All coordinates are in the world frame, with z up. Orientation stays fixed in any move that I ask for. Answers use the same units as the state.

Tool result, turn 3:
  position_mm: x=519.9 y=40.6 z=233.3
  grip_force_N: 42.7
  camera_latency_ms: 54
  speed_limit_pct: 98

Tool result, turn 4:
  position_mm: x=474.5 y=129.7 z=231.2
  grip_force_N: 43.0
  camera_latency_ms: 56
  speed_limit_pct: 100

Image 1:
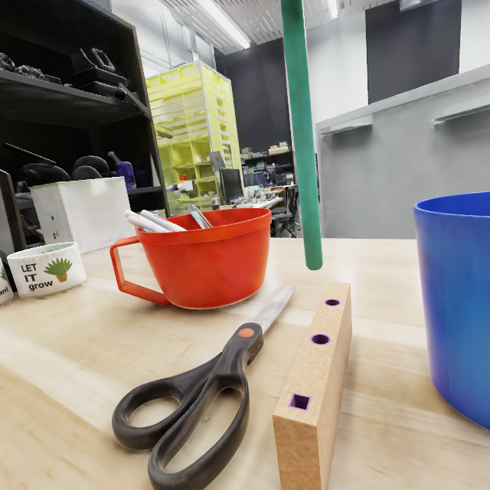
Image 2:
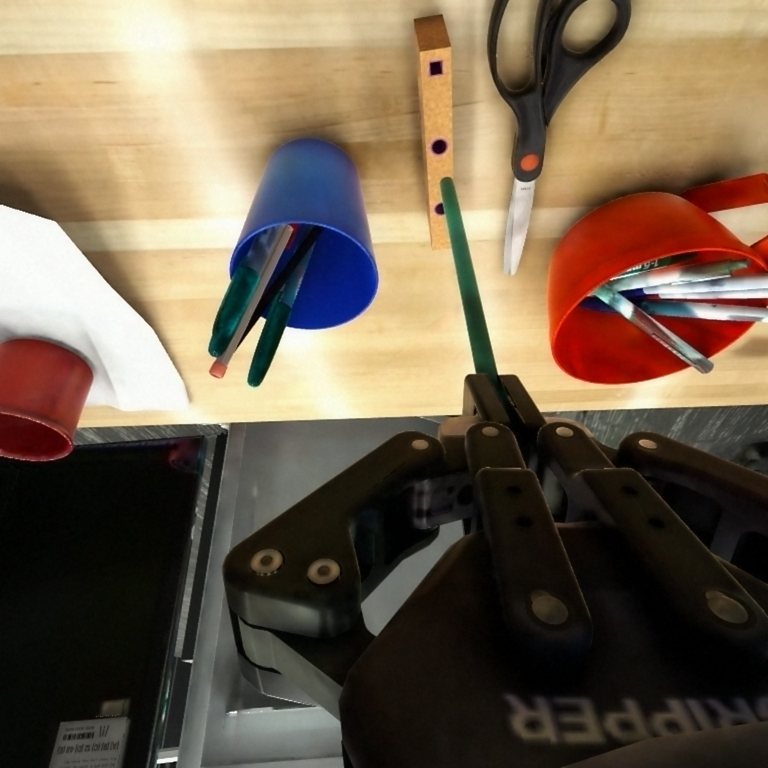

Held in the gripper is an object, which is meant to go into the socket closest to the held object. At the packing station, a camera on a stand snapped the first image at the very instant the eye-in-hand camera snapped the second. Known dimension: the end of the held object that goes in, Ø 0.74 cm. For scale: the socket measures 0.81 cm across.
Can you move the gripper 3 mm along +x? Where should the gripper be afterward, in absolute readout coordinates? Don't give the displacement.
x=477.5 y=129.7 z=231.2
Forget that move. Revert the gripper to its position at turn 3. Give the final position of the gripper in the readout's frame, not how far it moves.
x=519.9 y=40.6 z=233.3
